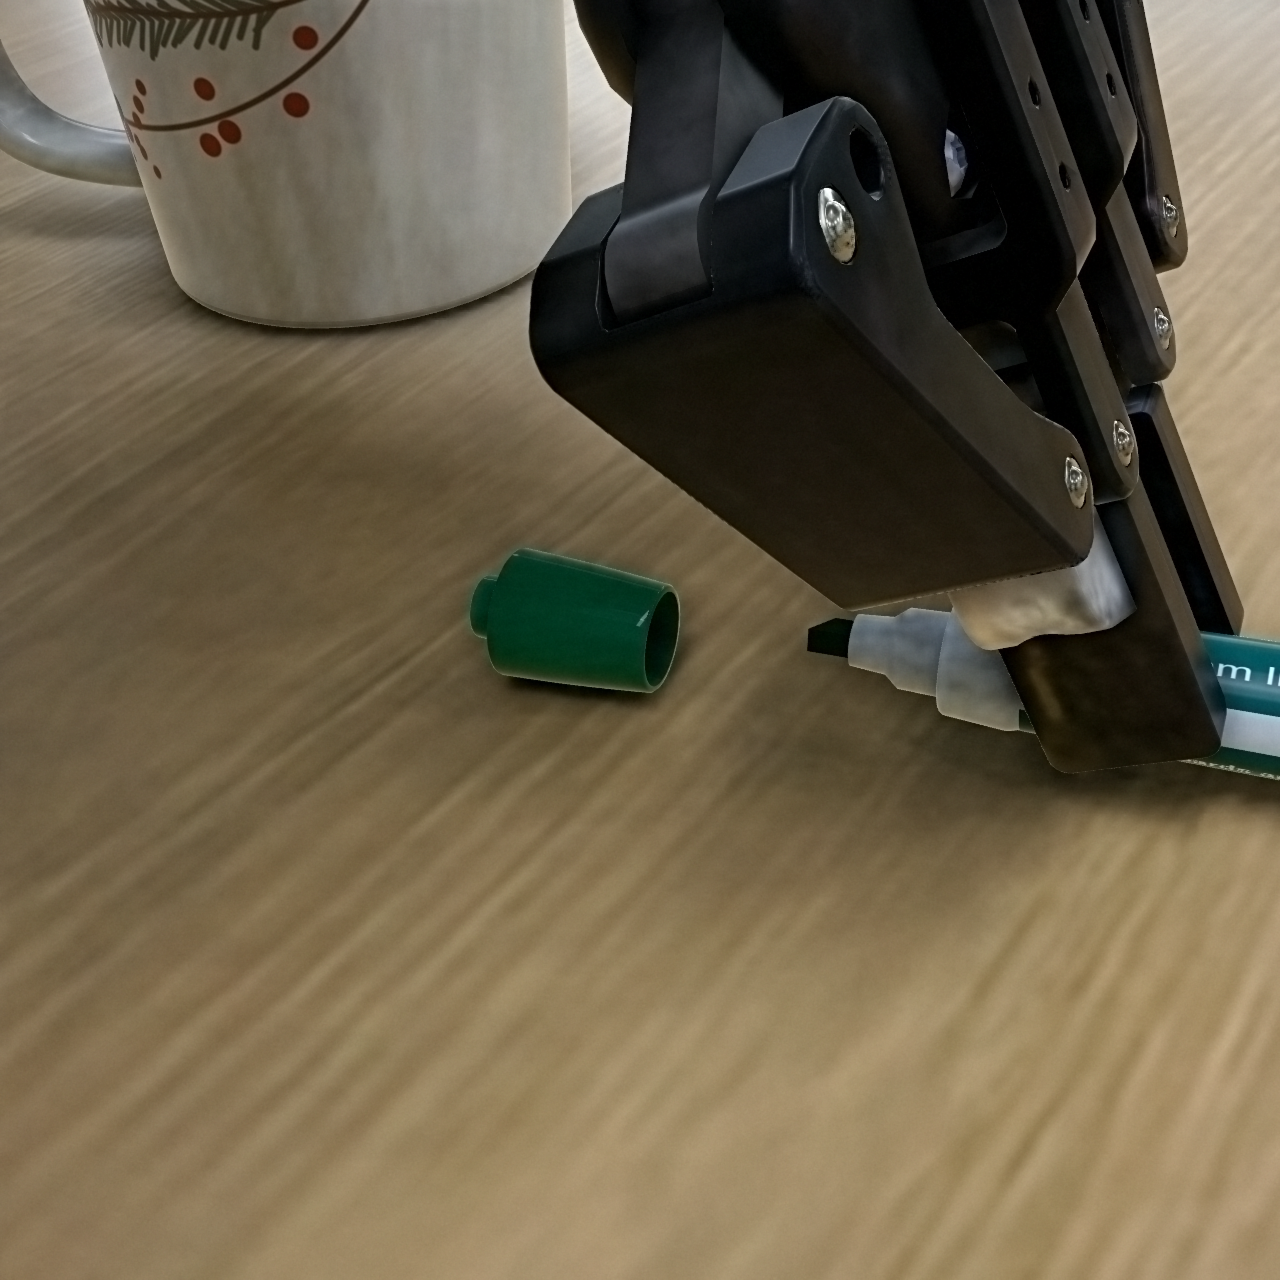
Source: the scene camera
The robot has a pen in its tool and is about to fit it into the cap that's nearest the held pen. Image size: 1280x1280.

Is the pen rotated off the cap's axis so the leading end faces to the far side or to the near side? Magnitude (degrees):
far side, 1°
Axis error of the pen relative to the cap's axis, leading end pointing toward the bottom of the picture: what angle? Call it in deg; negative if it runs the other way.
1
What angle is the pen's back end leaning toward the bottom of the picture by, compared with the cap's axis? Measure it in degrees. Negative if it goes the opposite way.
-1
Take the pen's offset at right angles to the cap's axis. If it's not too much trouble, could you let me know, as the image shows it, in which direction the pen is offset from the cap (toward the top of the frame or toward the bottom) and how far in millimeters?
Toward the top of the frame, 4 mm
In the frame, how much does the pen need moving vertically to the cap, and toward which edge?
4 mm, toward the bottom edge
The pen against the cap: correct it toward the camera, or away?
toward the camera
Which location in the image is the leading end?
[810, 635]
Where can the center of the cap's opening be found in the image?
[662, 639]
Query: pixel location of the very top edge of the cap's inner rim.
[670, 591]
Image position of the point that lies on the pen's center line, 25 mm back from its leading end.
[991, 666]
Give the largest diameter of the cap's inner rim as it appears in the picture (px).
95 px
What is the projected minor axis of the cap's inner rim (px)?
29 px
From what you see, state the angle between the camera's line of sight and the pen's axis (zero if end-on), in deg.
76°
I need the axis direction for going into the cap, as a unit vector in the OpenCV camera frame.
[-0.93, -0.18, 0.32]
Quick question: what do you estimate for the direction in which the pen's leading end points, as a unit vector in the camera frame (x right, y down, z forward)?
[-0.93, -0.16, 0.33]
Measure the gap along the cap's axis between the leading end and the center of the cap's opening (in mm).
21 mm
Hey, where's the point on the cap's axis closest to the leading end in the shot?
[802, 665]
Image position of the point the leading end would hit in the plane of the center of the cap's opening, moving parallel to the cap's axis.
[670, 610]
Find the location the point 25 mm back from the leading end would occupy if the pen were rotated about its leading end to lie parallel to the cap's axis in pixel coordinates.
[991, 668]
